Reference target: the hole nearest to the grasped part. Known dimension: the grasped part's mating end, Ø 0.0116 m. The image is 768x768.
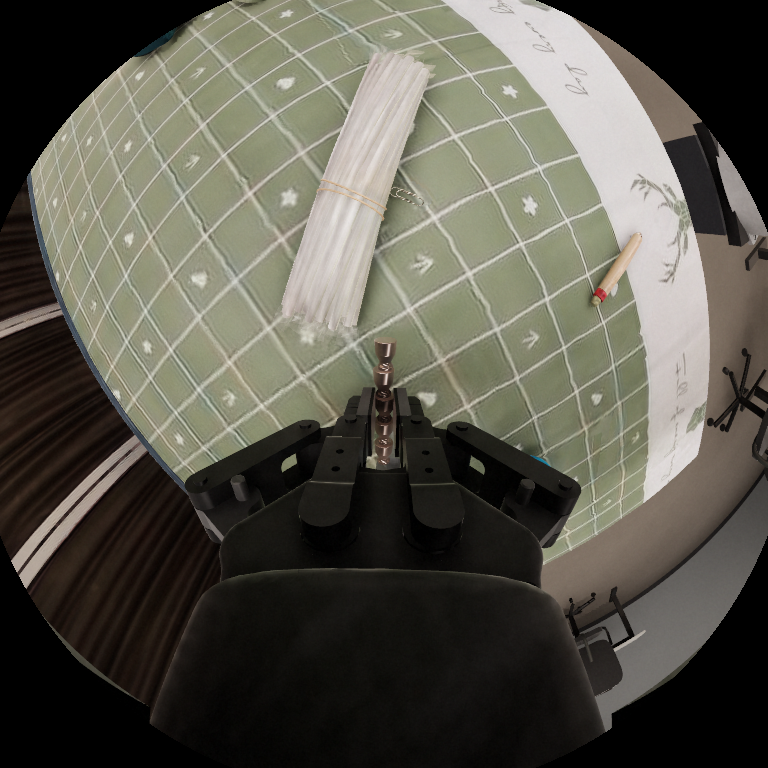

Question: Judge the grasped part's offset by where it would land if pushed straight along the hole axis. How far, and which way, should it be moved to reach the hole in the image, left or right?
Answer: 5.9 mm right
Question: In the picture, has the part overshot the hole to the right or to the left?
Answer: It has overshot to the left.
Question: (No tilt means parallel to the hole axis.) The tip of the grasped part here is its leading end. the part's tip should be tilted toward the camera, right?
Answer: yes
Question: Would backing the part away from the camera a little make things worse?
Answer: No
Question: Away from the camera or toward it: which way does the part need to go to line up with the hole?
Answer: away
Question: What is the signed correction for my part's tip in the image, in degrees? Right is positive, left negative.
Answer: 4.6°
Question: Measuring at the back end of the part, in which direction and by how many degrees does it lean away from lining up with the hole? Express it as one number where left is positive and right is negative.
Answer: -4.6°
